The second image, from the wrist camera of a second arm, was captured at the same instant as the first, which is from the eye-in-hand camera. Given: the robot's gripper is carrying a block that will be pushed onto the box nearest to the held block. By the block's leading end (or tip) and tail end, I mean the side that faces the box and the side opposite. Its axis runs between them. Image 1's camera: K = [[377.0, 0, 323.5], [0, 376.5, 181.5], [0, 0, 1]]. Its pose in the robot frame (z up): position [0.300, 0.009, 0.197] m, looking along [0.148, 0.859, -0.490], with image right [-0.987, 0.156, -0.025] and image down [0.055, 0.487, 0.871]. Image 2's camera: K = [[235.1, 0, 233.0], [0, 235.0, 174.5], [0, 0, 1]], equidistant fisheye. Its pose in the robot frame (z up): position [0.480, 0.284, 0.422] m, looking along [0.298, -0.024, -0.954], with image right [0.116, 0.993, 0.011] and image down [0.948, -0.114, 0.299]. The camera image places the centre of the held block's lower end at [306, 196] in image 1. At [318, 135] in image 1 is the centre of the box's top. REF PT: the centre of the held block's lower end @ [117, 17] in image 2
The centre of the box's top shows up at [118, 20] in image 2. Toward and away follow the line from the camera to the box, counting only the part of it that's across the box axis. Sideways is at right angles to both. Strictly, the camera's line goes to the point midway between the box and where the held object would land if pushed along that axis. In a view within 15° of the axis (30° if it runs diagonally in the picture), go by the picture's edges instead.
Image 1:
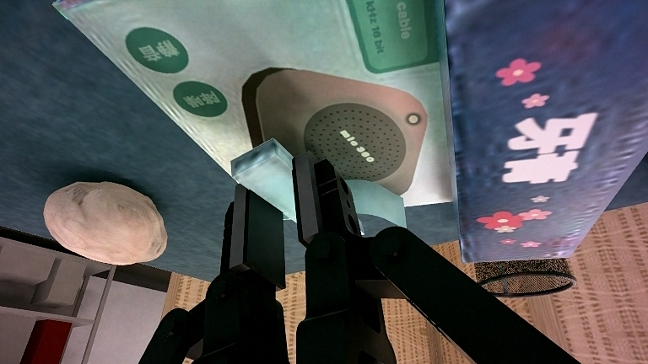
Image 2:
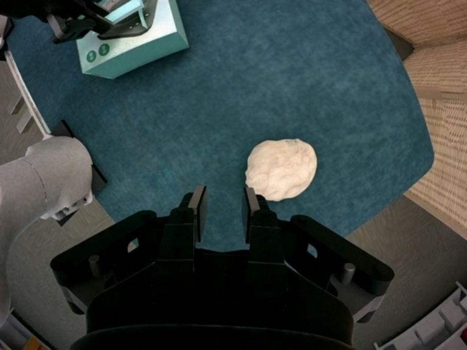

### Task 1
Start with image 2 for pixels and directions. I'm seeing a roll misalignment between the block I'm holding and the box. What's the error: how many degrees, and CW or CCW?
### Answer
9° CCW
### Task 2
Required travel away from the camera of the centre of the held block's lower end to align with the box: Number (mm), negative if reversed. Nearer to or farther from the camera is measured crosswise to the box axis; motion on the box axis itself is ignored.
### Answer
+11.1
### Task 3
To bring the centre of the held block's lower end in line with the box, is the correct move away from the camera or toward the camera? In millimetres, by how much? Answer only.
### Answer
Away, 11.1 mm
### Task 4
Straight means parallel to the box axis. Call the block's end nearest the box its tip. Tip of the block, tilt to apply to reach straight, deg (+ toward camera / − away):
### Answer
-11°
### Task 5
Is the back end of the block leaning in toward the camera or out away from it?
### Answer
away
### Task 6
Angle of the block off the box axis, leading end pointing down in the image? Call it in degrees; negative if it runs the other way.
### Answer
+7
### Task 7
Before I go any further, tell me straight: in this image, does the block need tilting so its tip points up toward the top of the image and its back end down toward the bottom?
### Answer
Yes
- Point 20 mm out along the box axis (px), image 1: [316, 176]
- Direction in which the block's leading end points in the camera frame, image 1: [-0.18, -0.82, 0.55]
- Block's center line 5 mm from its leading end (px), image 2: [116, 15]
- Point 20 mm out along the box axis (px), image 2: [112, 16]
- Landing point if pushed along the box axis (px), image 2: [124, 22]
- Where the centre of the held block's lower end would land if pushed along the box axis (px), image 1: [309, 149]
